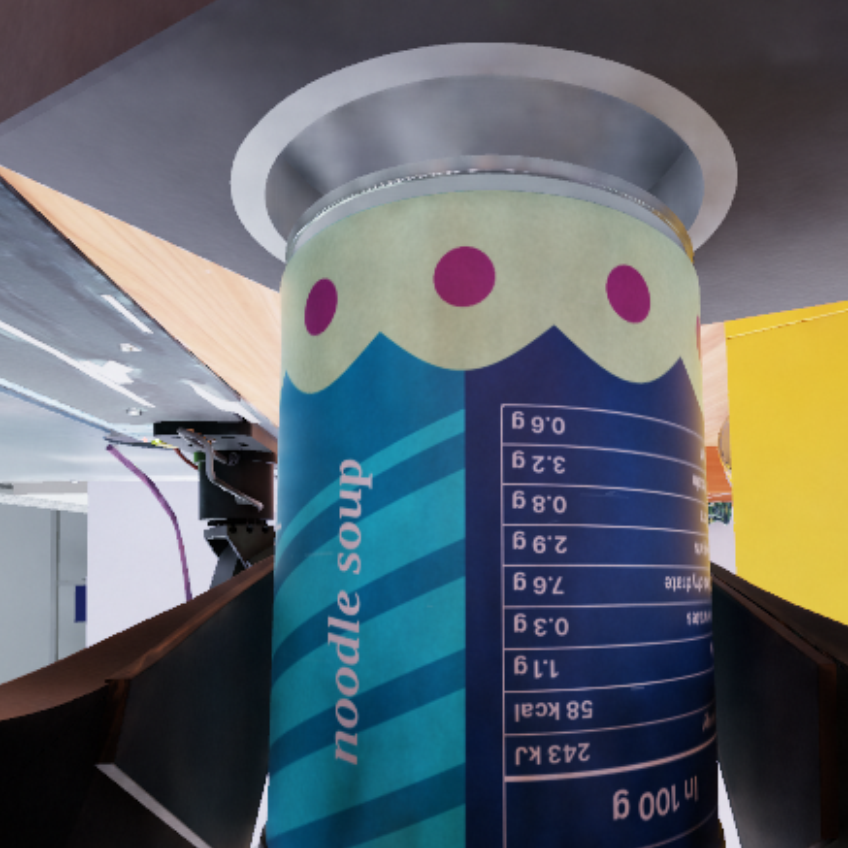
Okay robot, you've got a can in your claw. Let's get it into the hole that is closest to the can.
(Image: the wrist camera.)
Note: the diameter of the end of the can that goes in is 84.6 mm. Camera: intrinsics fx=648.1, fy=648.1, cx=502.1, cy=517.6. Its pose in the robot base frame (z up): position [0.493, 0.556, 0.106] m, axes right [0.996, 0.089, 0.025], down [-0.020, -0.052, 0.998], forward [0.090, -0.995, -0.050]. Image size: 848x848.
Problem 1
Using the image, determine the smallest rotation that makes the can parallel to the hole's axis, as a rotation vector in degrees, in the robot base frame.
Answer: [3, 1, 0]
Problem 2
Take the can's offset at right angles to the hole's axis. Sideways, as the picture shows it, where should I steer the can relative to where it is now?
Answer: Further left
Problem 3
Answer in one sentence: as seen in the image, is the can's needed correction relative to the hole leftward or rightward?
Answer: Its needed correction is leftward.
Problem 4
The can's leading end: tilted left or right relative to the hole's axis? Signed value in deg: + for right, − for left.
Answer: 1
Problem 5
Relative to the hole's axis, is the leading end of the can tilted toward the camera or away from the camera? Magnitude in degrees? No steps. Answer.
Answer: Away, 3°
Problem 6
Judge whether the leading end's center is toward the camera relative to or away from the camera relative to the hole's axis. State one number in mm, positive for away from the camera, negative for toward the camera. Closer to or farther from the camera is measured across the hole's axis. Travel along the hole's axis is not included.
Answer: 5.7
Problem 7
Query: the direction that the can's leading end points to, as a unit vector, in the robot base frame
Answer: [0.02, -0.05, -1.00]
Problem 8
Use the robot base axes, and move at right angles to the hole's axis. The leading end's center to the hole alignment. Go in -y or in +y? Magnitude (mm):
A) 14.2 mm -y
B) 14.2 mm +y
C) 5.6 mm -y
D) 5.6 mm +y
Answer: D
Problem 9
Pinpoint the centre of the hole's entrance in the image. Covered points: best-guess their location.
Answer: (485, 227)
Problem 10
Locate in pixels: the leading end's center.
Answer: (490, 282)
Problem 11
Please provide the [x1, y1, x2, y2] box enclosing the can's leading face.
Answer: [286, 151, 693, 351]
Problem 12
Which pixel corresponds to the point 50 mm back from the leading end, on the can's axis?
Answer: (491, 513)
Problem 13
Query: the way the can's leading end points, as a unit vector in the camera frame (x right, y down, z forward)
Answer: [0.00, -0.99, 0.10]
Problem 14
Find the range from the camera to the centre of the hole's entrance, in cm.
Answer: 14.7 cm
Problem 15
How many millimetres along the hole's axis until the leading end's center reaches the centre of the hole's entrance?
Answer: 9.2 mm
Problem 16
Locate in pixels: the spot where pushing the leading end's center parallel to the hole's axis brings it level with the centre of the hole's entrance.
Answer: (489, 240)
